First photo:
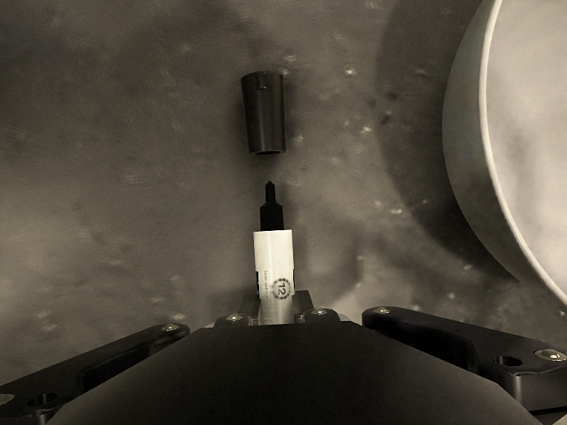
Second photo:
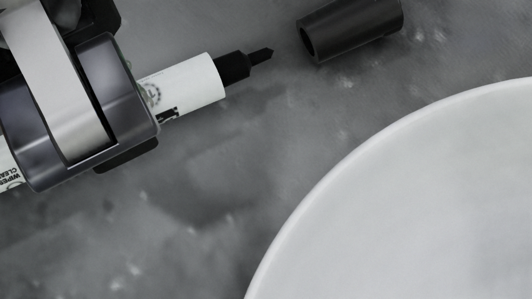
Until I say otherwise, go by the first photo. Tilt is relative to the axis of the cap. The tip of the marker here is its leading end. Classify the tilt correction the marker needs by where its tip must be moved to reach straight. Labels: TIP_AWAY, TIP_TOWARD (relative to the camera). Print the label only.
TIP_TOWARD

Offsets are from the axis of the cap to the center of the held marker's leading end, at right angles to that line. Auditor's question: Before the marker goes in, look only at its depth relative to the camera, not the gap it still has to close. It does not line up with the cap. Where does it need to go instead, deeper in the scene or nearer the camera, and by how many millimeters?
Deeper in the scene, 3.9 mm

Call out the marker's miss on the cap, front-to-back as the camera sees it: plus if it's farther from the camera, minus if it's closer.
-3.9 mm
